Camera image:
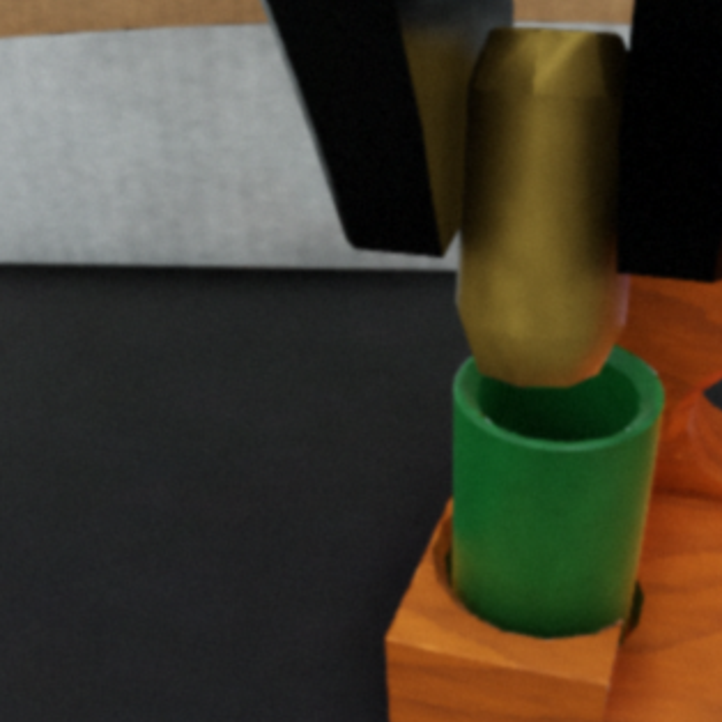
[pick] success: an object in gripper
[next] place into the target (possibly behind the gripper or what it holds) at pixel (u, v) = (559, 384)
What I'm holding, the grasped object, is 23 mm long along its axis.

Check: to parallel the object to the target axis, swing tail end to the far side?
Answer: No

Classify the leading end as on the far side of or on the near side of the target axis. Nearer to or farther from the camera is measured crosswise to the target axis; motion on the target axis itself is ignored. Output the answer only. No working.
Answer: Near side

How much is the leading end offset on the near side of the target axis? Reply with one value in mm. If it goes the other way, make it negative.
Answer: 12
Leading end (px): (535, 368)
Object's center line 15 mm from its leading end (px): (549, 151)
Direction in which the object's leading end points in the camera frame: [-0.03, 0.97, 0.24]
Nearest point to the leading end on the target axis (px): (566, 289)
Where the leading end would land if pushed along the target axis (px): (528, 471)
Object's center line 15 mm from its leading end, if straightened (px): (544, 162)
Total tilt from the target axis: 13 degrees
